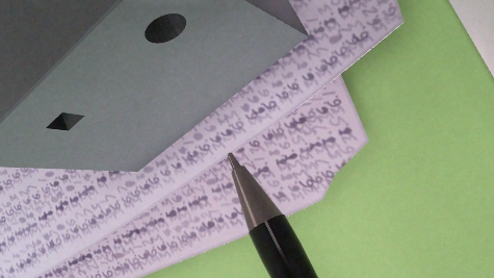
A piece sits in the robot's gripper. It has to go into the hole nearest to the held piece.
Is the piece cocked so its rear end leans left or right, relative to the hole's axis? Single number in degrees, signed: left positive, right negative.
-1
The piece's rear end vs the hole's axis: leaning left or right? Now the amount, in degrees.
1° right
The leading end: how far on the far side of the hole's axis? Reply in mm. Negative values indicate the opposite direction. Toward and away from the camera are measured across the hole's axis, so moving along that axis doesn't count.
-2.1
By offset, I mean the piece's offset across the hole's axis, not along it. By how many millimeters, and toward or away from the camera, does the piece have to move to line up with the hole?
2.1 mm away from the camera.
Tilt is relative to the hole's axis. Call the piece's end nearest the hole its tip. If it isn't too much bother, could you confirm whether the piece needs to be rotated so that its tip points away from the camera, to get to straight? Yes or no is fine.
Yes
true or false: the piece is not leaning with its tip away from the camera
true
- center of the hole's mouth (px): [165, 28]
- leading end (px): [228, 152]
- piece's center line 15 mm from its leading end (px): [264, 219]
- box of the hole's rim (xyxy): [144, 13, 186, 43]
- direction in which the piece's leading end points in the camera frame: [-0.47, -0.86, 0.19]
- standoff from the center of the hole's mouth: 32.0 mm
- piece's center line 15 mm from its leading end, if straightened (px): [262, 219]
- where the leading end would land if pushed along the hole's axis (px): [163, 23]
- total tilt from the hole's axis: 3°
